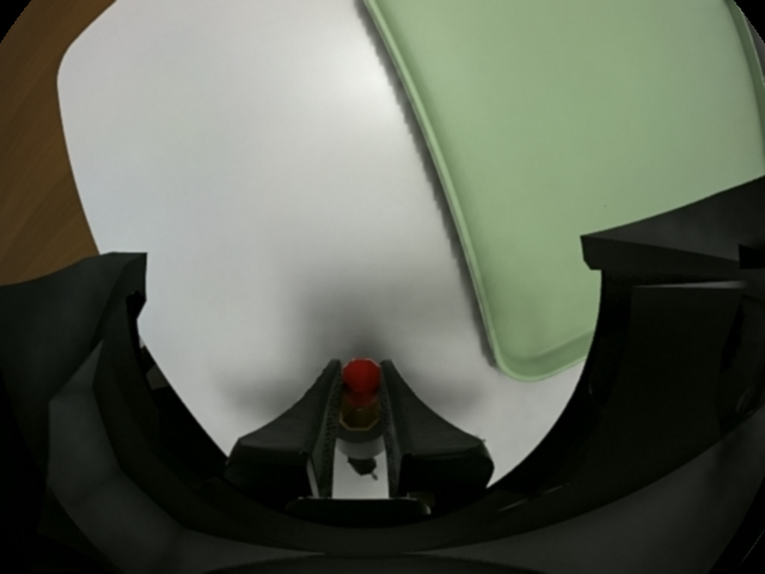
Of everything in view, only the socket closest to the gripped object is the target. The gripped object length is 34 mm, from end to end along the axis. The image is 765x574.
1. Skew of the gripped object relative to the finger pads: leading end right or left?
Left

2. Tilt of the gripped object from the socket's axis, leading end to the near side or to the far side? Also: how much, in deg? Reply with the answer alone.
1° to the far side

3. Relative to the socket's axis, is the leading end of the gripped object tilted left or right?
Left
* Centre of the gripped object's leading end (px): [359, 408]
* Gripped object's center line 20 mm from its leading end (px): [361, 390]
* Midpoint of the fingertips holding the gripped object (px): [362, 371]
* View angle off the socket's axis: 26°
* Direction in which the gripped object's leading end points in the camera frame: [-0.10, 0.74, 0.67]
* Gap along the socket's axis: 2.4 mm
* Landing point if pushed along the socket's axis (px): [359, 410]
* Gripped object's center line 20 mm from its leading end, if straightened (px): [356, 390]
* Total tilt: 6°
